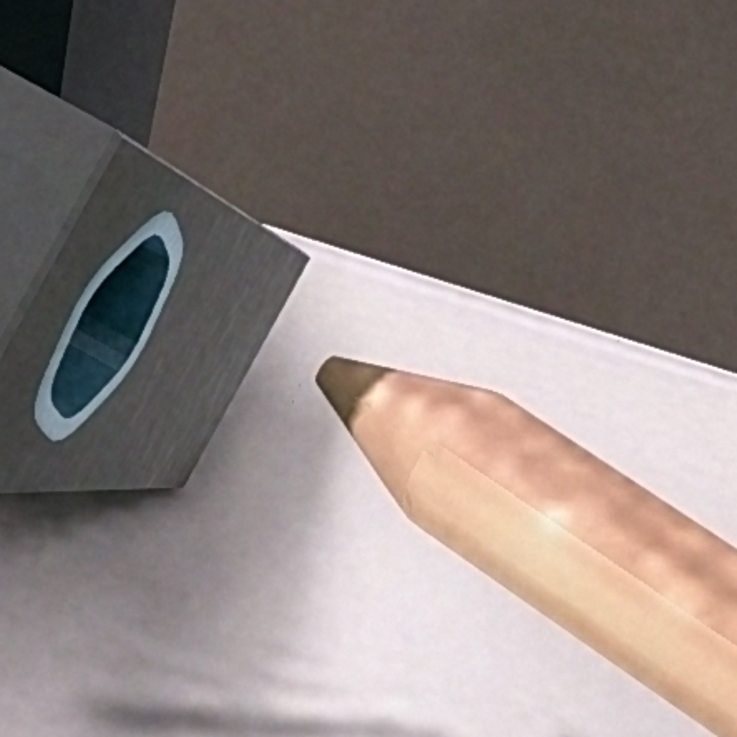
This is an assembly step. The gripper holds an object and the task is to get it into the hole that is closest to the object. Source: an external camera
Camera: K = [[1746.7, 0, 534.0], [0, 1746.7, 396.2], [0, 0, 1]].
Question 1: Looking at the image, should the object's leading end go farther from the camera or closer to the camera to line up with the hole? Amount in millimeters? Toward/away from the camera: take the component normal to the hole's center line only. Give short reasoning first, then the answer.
Leading end at (326, 370), hole at (112, 327)
Gap along the axis ≈ 19.4 mm
Pushed straight in, it lands at (110, 250)
Its miss has a component of 40.1 px closer to the camera
Scale that way ≈ 3.93 px/mm
Offset = 40.1 / 3.93 = 10.2 mm
Final answer: Farther, 10.2 mm
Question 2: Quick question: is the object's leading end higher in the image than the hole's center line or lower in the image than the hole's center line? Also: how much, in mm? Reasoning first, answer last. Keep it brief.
Leading end at (326, 370), hole at (112, 327)
Gap along the axis ≈ 19.4 mm
Pushed straight in, it lands at (110, 250)
Its miss has a component of 66.5 px up in the image
Scale that way ≈ 12.49 px/mm
Offset = 66.5 / 12.49 = 5.3 mm
Final answer: Higher, 5.3 mm
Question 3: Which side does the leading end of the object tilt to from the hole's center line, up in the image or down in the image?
Up
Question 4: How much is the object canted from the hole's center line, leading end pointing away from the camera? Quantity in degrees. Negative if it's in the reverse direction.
13
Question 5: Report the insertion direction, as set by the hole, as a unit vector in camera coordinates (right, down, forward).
[-0.87, -0.48, 0.08]
